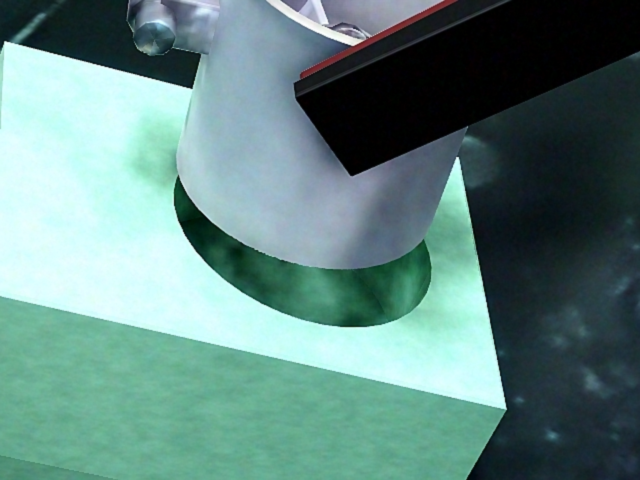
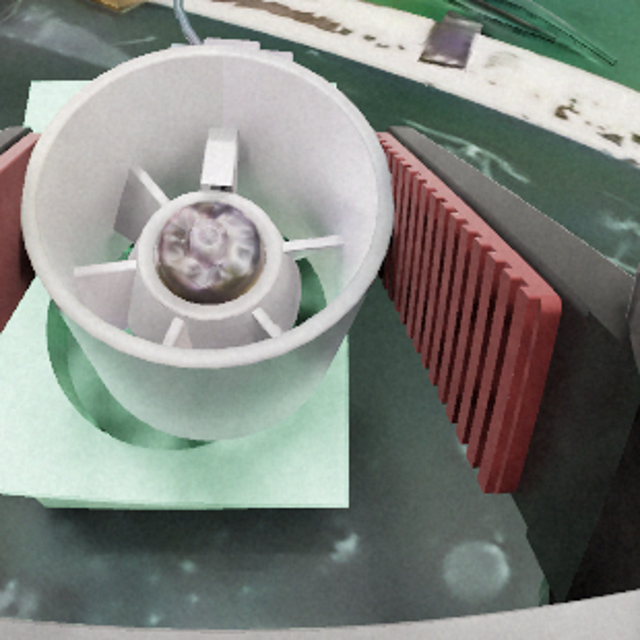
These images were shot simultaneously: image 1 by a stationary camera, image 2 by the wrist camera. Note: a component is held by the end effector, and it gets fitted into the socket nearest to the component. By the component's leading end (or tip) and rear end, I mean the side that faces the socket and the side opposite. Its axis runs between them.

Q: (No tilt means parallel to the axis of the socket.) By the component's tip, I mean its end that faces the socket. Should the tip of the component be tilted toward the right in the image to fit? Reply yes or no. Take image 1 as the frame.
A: no
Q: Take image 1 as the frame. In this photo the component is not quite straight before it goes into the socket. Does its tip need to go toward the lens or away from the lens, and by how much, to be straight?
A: Toward the lens, 2°
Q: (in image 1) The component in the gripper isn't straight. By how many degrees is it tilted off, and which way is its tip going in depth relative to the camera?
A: 2°, tip away from the camera
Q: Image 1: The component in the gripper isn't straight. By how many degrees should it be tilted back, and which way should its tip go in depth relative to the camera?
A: 2°, tip toward the camera
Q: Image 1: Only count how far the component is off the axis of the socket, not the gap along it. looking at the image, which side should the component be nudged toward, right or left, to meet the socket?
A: right
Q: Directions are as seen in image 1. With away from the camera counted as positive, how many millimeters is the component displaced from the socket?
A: 9.0 mm
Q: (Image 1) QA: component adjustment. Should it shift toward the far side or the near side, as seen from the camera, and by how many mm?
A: Near side, 9.0 mm
